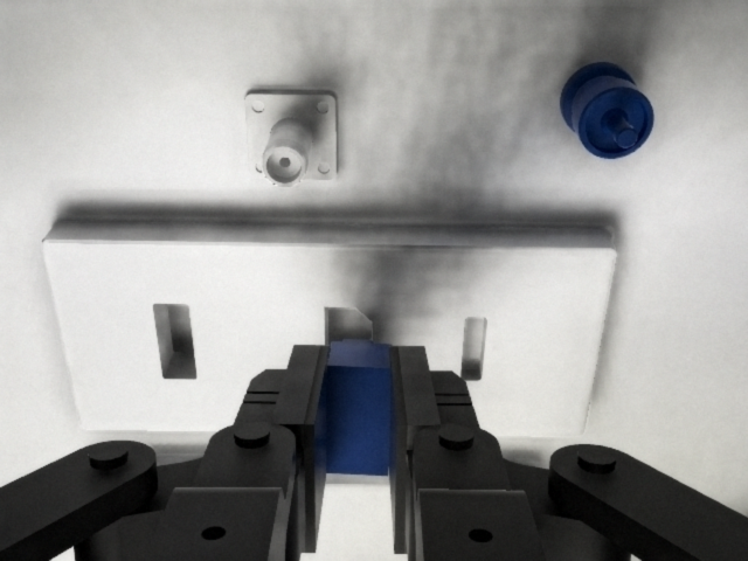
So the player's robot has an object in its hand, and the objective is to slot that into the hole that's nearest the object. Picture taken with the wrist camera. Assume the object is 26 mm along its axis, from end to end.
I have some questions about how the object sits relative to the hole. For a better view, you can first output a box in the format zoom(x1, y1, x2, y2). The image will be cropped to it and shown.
zoom(270, 240, 540, 510)
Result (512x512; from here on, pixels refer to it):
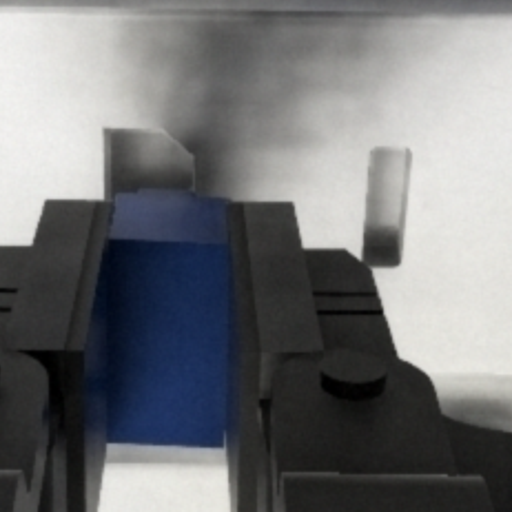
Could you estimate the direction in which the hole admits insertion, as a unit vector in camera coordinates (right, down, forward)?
[0.01, -0.50, 0.87]
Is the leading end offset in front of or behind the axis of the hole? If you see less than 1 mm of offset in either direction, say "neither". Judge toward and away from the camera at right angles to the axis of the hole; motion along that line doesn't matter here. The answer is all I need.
Behind
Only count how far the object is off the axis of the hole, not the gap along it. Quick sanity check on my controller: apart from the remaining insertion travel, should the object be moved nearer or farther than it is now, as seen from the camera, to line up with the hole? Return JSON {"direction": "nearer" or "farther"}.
{"direction": "nearer"}
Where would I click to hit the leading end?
(171, 259)
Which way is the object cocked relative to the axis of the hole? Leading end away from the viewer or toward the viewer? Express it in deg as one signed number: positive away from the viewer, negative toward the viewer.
19
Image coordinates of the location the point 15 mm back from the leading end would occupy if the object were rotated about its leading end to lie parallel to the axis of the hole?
(168, 346)
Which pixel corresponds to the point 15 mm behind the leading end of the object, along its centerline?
(168, 305)
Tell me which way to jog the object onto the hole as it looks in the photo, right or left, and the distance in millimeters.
Left, 2.8 millimeters
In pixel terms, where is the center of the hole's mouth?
(149, 198)
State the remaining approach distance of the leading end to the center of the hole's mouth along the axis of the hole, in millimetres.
4.4 mm
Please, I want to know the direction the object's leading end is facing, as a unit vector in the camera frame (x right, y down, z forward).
[0.00, -0.20, 0.98]
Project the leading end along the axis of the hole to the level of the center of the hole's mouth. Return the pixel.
(172, 237)
